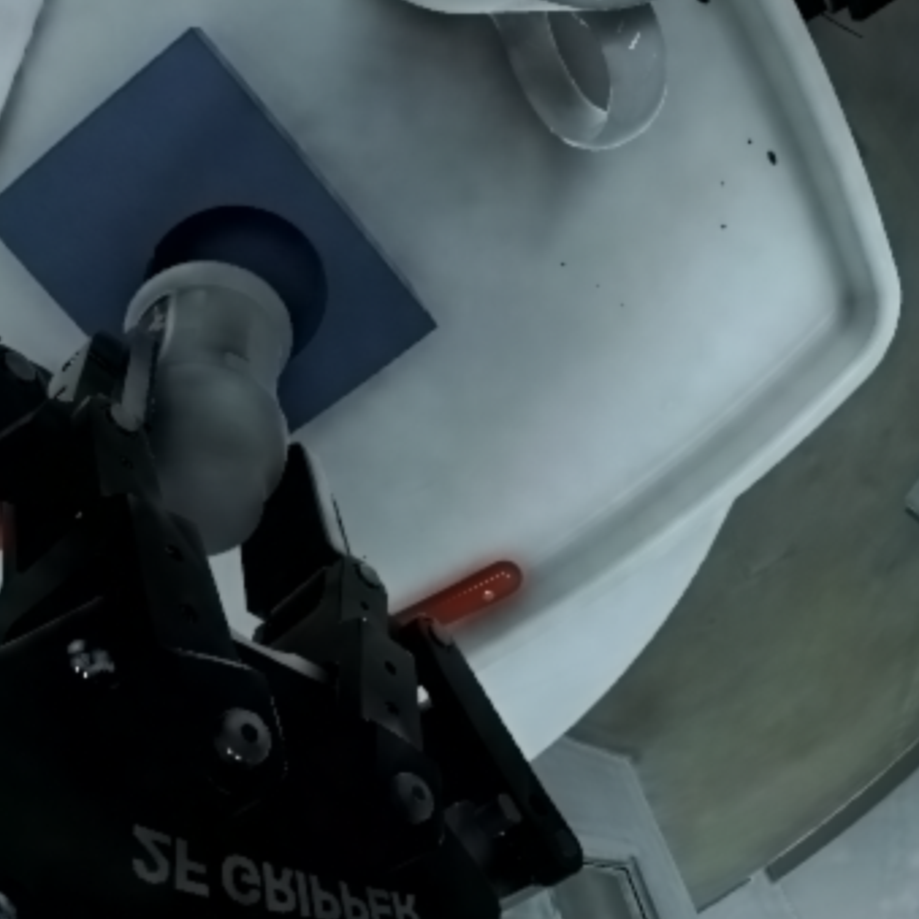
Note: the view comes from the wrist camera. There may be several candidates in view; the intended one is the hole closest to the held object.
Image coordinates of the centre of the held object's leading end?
(207, 334)

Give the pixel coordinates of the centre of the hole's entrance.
(235, 294)

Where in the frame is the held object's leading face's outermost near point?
(213, 259)

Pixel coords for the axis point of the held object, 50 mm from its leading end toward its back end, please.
(195, 451)

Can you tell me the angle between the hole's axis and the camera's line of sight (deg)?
20.4°

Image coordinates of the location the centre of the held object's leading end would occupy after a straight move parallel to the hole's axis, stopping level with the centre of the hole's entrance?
(208, 329)

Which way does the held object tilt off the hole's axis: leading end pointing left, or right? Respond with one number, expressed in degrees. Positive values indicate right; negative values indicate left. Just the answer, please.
+0.1

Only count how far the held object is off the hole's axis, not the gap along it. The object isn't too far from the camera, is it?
Yes, it is.

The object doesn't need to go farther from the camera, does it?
No, it doesn't.

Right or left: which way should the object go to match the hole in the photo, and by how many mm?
Right, 6.4 mm

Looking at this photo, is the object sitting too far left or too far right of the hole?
It's sitting too far left.

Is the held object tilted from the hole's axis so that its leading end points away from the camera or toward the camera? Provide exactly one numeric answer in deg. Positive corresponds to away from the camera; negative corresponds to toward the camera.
-6.4

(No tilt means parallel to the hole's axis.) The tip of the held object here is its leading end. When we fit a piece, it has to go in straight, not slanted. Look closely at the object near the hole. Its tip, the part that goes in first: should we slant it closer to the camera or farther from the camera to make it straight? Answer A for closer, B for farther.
B
